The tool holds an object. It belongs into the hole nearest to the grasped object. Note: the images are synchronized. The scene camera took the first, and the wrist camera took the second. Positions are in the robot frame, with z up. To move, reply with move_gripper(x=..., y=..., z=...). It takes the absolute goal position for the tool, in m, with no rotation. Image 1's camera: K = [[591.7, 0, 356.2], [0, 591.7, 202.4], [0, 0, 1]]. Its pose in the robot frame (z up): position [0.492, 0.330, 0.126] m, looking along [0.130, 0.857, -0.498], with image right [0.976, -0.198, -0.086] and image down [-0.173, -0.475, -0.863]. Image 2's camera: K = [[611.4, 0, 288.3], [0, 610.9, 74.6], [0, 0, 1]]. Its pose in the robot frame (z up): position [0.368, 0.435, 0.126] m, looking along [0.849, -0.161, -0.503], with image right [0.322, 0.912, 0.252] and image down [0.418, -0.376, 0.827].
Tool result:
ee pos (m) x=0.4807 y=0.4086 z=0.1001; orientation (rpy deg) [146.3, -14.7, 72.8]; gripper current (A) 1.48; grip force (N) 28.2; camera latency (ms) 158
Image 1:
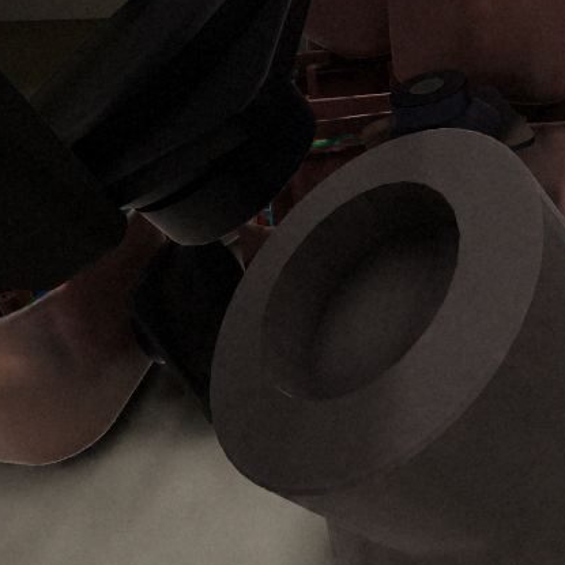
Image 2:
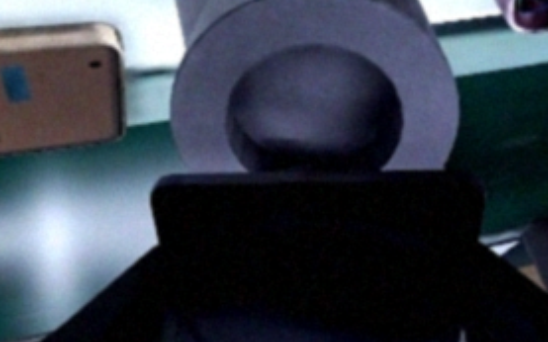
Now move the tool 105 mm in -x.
move_gripper(x=0.3757, y=0.4086, z=0.1001)

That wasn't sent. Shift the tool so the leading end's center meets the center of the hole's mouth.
move_gripper(x=0.4951, y=0.4112, z=0.0745)
